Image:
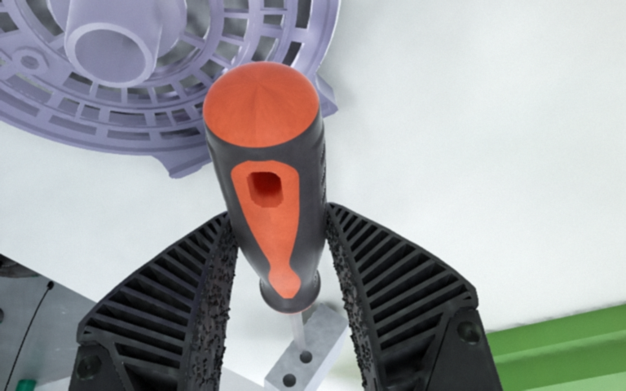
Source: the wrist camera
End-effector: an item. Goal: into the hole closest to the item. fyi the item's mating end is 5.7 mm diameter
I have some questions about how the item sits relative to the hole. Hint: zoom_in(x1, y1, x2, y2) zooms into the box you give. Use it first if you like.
zoom_in(260, 291, 360, 391)
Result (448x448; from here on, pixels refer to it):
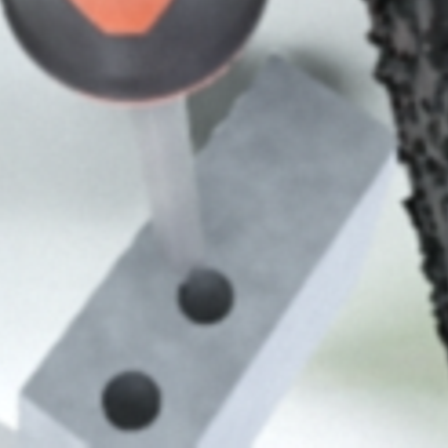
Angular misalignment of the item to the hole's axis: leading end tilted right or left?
right
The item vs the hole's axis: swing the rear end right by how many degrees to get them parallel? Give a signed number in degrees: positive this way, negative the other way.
5
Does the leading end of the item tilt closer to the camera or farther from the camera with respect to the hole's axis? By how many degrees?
farther, 8°
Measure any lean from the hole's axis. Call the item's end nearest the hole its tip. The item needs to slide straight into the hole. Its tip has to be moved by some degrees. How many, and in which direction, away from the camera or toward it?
8 degrees, toward the camera.
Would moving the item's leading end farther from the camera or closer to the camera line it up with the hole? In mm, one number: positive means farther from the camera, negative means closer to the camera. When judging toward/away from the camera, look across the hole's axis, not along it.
1
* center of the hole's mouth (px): (205, 296)
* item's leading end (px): (184, 272)
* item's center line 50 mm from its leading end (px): (165, 146)
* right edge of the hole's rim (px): (234, 301)
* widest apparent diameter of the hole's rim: 58 px
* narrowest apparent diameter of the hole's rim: 56 px
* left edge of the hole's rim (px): (177, 291)
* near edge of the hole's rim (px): (201, 325)
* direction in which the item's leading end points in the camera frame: [0.02, 0.57, 0.82]
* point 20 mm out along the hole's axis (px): (216, 232)
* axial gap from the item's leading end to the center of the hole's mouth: 8 mm
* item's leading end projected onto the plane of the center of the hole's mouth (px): (180, 296)
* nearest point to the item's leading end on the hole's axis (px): (209, 271)
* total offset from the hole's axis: 3 mm
